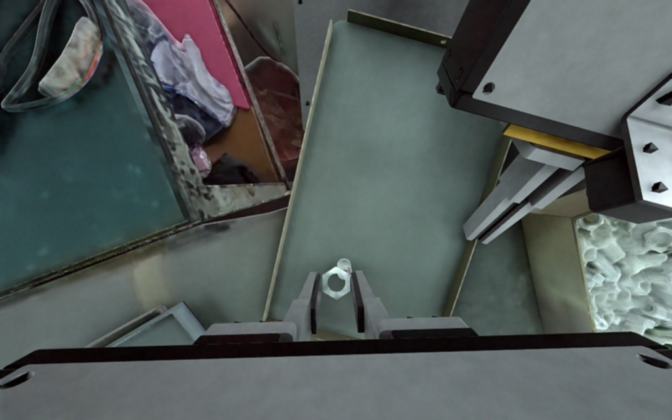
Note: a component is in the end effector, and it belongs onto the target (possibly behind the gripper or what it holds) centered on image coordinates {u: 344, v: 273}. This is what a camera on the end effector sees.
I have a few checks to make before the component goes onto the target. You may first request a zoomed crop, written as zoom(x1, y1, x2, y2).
zoom(290, 240, 390, 340)
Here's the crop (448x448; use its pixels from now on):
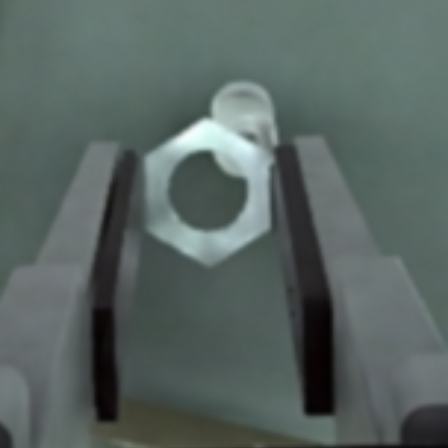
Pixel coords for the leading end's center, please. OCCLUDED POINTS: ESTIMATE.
[208, 189]
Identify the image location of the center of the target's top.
[245, 147]
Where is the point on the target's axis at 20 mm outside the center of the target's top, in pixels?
[250, 199]
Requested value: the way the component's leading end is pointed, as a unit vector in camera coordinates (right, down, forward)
[0.02, 0.21, 0.98]
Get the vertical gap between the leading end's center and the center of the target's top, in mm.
28.5
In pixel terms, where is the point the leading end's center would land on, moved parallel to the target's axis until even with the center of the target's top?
[207, 117]
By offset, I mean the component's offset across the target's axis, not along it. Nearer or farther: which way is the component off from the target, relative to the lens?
Nearer
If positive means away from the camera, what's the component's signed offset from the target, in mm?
-5.6 mm
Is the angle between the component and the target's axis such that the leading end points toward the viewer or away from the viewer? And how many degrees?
19° away
